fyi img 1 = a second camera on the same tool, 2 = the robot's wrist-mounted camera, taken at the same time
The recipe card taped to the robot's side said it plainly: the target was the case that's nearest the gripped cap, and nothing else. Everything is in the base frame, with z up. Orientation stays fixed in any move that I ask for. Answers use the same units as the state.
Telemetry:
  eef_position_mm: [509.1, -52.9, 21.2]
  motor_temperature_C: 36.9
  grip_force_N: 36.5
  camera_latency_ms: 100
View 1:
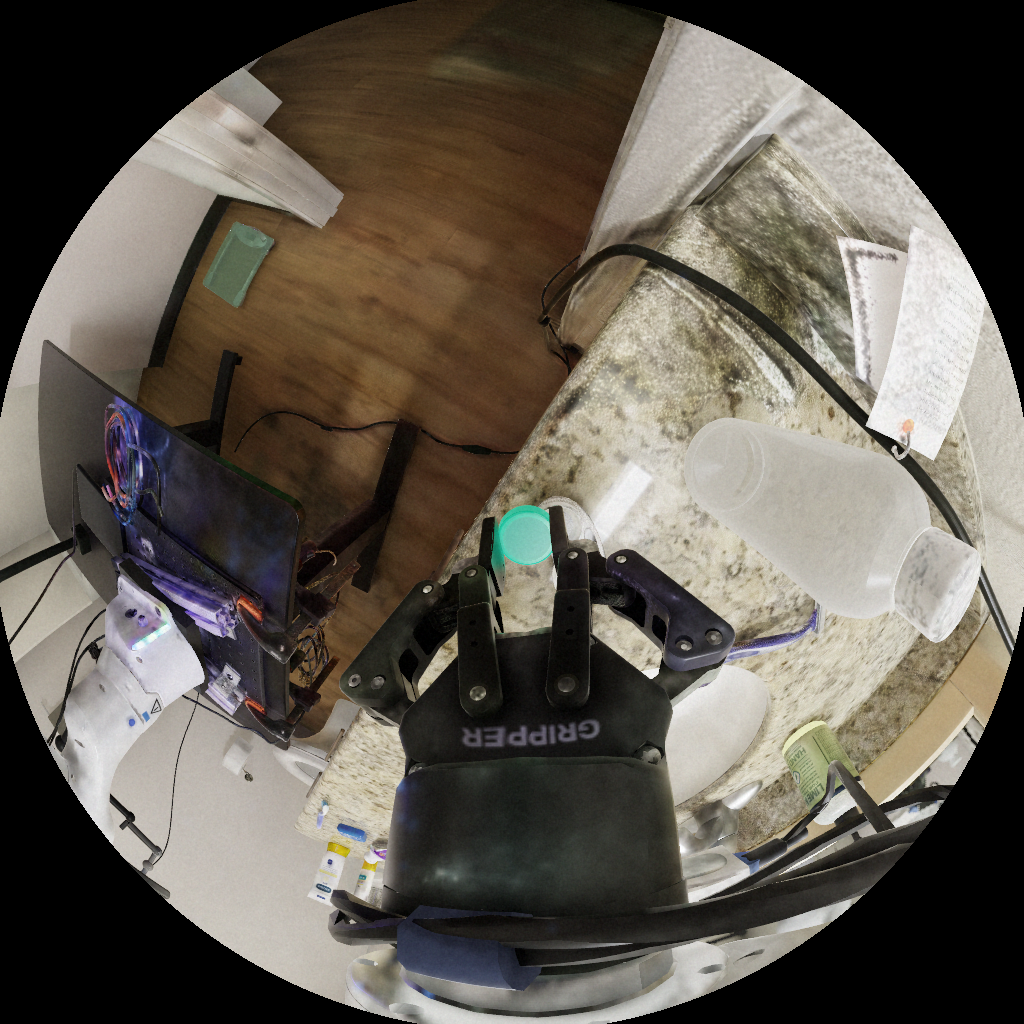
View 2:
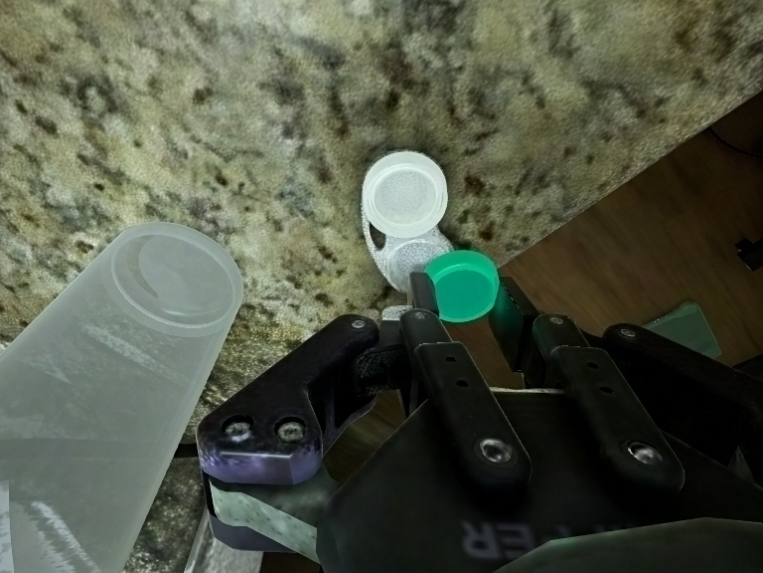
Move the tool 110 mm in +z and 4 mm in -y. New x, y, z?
[509.1, -56.9, 131.2]
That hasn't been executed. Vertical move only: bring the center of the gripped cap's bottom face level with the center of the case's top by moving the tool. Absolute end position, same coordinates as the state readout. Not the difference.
[509.1, -52.9, 16.6]
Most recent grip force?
36.5 N
